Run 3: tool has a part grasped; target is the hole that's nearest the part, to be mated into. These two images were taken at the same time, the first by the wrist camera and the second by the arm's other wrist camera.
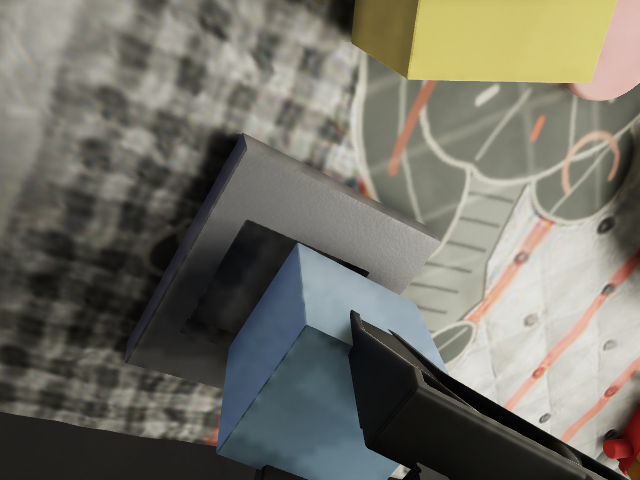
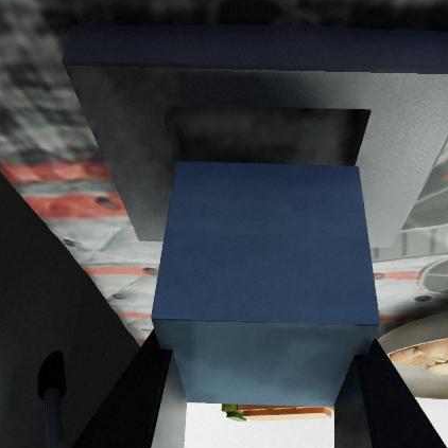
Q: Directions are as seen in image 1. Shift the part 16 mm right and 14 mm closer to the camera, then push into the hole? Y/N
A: No. That move goes the wrong way. Tilt the part's rear end 7° right and 7° farther from the camera, pivoting on its leading end. Move the part 16 mm left and 14 mm closer to the camera. Then push it straight in.
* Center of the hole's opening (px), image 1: (276, 301)
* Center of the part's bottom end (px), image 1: (322, 325)
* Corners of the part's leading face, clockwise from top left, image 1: (297, 241), (416, 303), (343, 398), (228, 348)
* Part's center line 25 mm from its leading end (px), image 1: (327, 361)
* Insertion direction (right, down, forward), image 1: [-0.22, -0.49, 0.84]
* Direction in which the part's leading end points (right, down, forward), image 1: [-0.08, -0.42, 0.91]
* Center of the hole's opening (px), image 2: (263, 172)
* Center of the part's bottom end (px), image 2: (264, 223)
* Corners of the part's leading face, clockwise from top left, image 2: (176, 160), (359, 165), (332, 272), (192, 268)
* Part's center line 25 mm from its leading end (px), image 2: (263, 278)
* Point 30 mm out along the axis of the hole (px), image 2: (261, 249)
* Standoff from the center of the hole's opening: 8 mm
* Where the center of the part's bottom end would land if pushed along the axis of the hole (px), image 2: (265, 206)
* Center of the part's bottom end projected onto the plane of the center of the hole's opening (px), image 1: (318, 315)
